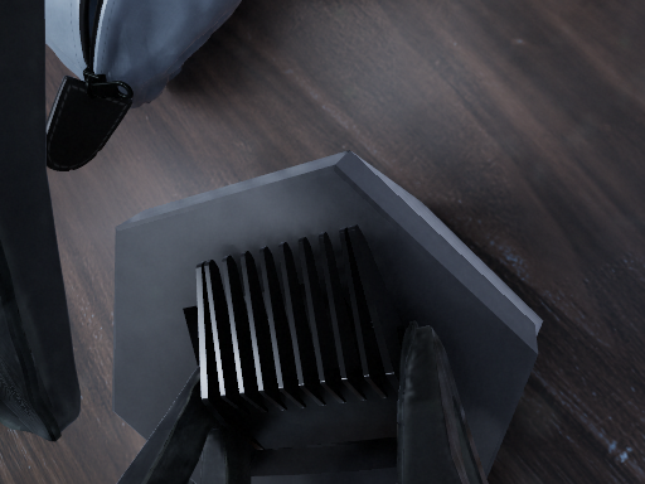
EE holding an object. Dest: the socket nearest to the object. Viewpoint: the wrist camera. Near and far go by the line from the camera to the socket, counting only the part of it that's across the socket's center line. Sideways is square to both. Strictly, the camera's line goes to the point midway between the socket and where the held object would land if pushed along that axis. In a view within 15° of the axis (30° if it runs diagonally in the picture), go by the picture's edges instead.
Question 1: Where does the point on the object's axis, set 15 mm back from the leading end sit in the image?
(295, 375)

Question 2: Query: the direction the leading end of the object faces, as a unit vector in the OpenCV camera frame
[0.27, -0.37, 0.89]

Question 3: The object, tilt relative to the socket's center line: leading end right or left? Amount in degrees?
0 deg

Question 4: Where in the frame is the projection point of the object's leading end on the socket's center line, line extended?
(285, 400)

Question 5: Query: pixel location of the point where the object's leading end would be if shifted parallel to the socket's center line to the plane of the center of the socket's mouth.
(321, 328)

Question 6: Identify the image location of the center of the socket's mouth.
(291, 388)

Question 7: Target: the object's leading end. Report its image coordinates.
(314, 340)

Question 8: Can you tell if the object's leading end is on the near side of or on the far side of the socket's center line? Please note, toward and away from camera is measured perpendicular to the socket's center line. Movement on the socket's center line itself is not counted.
near side

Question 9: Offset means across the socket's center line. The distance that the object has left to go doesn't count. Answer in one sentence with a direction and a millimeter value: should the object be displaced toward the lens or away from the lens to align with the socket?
It should be displaced 21.5 mm away from the lens.
